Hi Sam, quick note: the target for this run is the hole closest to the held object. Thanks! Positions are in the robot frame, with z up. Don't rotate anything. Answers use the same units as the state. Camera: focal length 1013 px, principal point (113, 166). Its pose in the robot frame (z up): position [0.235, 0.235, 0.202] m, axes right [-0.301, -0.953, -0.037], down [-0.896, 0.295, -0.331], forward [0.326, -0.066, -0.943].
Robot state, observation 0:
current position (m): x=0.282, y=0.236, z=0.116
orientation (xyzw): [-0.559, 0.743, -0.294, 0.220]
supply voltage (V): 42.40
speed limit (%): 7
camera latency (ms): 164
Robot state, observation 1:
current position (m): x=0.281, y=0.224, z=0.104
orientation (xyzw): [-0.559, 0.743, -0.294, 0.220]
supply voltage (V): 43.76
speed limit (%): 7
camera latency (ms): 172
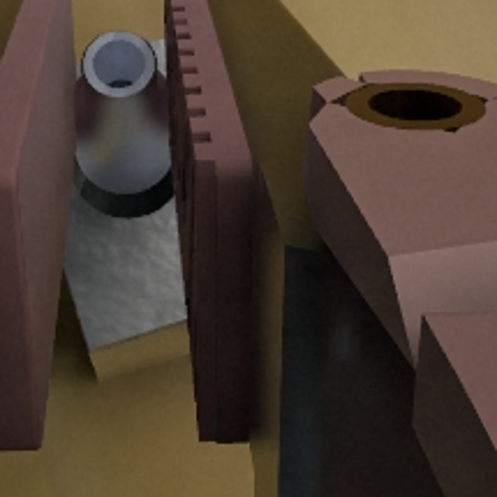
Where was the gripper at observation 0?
x=0.282, y=0.236, z=0.116
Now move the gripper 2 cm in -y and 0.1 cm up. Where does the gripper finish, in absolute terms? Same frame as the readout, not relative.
x=0.281, y=0.204, z=0.105
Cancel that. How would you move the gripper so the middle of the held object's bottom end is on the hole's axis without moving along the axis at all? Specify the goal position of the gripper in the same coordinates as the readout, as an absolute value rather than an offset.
x=0.279, y=0.224, z=0.104
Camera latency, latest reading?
172 ms
